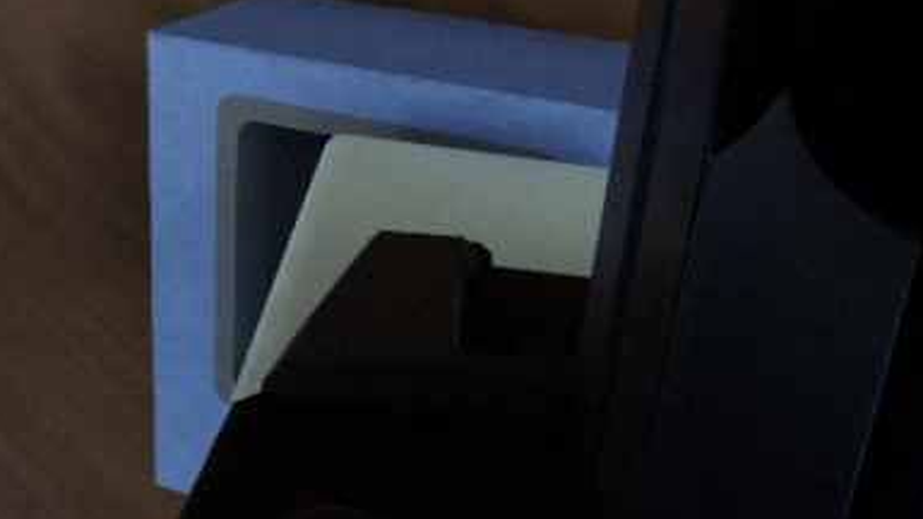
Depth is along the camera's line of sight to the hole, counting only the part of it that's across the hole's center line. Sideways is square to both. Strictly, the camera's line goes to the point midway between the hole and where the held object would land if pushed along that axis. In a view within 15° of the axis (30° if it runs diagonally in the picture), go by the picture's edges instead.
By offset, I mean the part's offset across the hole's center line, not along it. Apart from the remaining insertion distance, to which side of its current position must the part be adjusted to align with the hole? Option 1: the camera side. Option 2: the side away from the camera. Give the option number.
2
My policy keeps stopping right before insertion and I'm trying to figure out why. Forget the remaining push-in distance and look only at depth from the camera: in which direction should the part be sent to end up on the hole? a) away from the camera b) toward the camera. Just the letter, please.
a
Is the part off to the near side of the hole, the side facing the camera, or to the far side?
near
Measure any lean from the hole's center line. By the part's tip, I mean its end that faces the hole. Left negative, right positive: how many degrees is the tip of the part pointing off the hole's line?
-10°
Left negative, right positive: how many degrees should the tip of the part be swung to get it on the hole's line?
10°
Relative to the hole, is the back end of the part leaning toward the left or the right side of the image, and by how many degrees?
Toward the right side, 10 degrees
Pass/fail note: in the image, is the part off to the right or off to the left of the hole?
Off to the right
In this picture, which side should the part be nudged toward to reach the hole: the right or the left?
It should be nudged toward the left.
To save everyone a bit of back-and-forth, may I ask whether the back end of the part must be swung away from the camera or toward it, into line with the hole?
Away
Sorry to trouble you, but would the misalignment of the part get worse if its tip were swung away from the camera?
Yes
